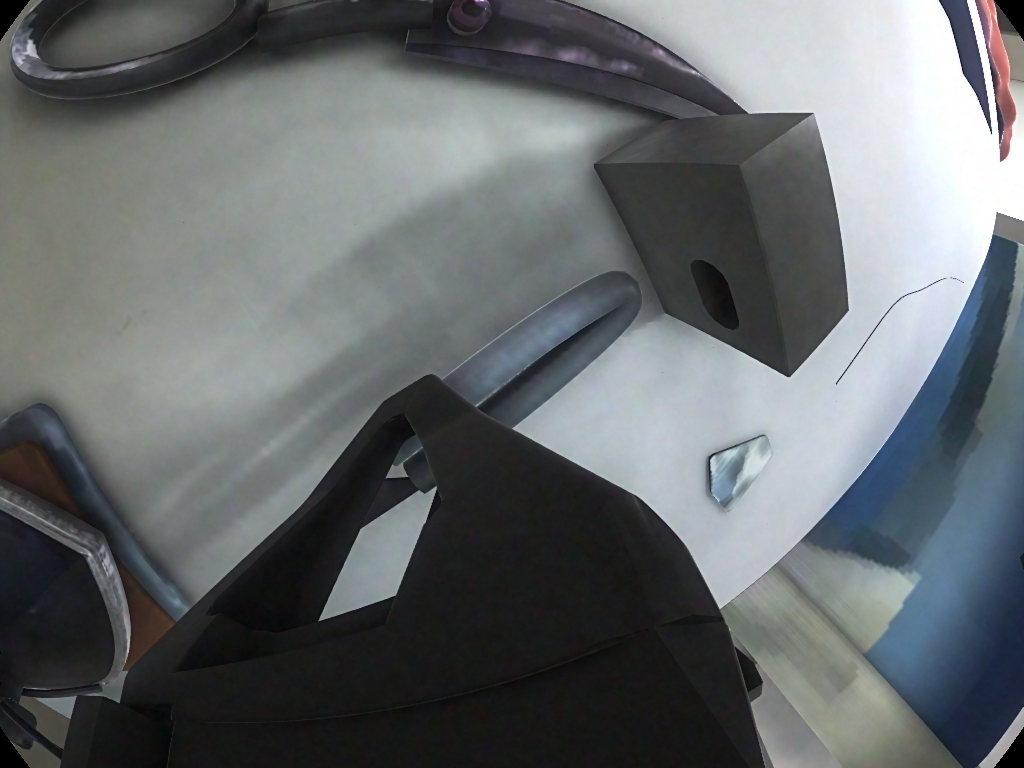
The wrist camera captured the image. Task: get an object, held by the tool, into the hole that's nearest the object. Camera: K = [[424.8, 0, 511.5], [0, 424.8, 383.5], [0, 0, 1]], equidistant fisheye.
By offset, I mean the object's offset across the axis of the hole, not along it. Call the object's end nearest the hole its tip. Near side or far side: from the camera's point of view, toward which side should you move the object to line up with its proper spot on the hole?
Far side
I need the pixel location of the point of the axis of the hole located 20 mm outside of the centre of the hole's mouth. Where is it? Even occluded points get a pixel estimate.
(666, 337)
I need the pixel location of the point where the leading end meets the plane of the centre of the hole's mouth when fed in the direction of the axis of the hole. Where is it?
(694, 237)
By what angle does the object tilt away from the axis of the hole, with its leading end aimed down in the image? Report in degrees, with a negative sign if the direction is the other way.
0
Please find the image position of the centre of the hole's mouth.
(715, 295)
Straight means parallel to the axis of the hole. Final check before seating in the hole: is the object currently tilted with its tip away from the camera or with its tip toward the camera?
It is tilted with its tip 4° away from the camera.
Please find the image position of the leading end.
(635, 283)
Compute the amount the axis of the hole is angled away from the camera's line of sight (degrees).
61
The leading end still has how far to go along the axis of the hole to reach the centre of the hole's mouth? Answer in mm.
21.6 mm
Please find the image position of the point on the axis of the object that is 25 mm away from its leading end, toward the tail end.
(557, 343)
